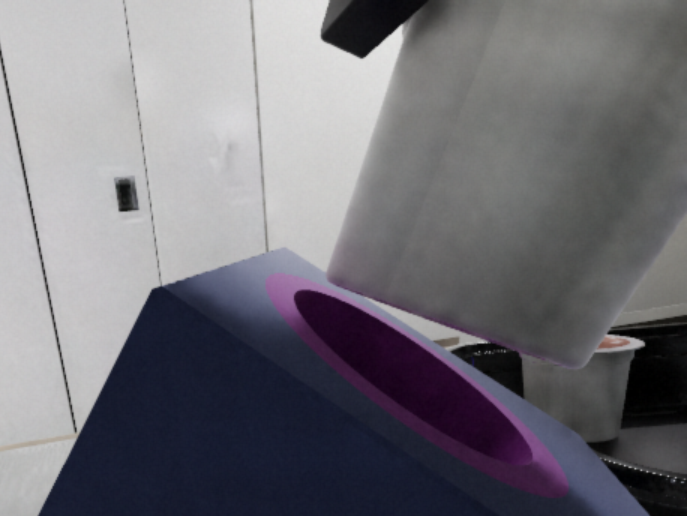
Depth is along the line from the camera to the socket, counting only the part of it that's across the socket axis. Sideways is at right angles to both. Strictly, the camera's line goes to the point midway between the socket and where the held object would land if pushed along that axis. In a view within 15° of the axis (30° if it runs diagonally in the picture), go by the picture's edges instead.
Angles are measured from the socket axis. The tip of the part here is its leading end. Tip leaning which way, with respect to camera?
Toward the camera.

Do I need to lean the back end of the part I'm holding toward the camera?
Yes.

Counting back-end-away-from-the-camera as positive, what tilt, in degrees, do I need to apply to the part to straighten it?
-7 degrees

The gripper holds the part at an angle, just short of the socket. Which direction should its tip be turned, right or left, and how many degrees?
Left, 14 degrees

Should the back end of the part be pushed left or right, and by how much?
Right, 14°

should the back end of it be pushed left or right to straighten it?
right
